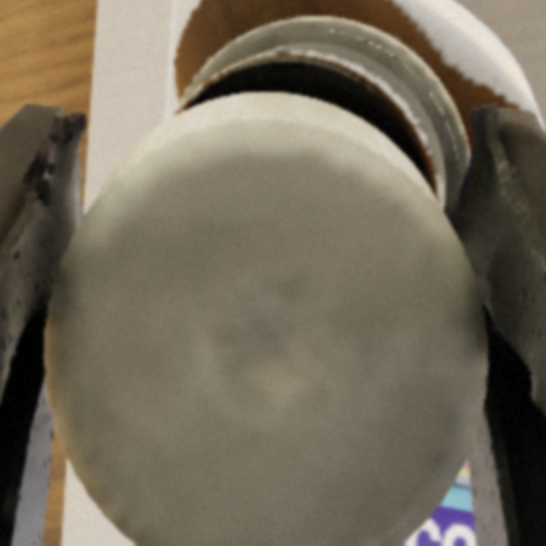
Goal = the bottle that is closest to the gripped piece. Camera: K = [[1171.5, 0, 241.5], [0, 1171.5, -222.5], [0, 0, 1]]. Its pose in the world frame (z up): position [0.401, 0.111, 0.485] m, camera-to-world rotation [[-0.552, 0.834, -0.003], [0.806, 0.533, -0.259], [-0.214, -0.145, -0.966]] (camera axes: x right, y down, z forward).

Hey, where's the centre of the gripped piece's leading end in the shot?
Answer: [266, 289]
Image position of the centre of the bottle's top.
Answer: [288, 206]
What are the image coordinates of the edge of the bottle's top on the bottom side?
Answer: [289, 364]
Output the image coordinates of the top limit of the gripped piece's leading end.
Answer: [265, 91]
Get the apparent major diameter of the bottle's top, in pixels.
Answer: 312 px
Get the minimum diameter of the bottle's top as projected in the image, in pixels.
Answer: 287 px
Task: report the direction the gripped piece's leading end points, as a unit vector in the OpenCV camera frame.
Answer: [0.03, 0.15, 0.99]
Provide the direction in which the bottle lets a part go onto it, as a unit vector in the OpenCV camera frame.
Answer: [0.21, 0.15, 0.97]
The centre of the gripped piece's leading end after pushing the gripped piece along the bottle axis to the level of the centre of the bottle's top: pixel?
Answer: [281, 268]
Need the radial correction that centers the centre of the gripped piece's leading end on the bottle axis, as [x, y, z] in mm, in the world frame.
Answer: [-4.6, -2.3, 0.0]
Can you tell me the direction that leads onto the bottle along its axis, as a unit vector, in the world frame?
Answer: [0.00, 0.00, -1.00]
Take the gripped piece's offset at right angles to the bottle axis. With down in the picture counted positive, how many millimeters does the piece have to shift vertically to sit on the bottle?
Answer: -5 mm
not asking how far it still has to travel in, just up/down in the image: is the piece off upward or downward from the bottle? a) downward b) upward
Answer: a
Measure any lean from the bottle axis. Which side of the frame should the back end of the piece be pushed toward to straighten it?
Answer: Left
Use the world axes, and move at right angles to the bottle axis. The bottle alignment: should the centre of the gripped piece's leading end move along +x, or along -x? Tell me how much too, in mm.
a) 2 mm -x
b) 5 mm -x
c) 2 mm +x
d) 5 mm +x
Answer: b
